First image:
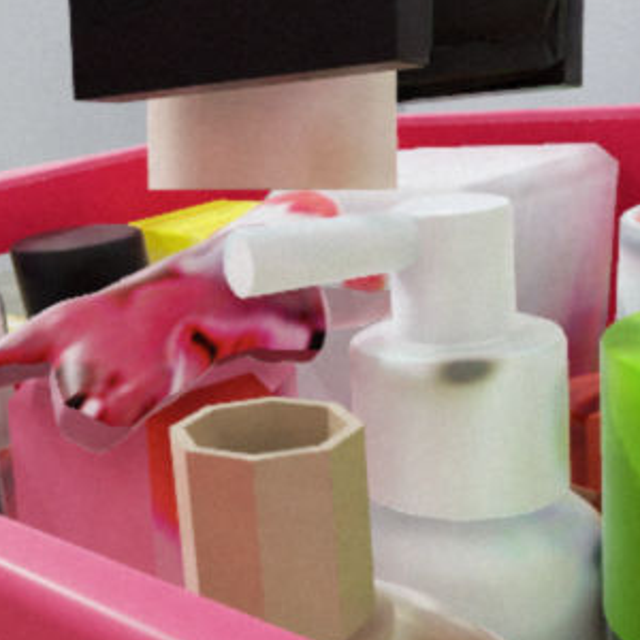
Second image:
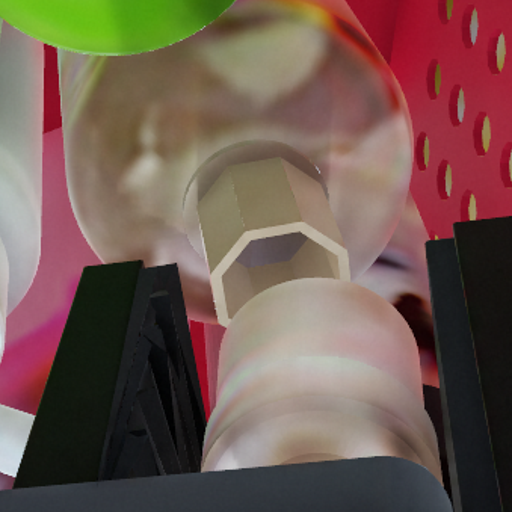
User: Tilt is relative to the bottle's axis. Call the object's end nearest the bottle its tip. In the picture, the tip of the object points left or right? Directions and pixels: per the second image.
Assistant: right
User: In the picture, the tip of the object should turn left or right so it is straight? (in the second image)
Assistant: left
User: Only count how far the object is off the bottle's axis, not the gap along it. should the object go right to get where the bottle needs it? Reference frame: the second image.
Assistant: no
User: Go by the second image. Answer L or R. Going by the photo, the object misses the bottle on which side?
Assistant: R
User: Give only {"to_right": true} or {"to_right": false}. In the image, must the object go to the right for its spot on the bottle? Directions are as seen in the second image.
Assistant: {"to_right": false}
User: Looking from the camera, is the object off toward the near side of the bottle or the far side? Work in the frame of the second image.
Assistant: Near side
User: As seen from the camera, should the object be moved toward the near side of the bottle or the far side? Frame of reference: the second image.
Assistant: far
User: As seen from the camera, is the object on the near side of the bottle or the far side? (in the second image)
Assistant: near
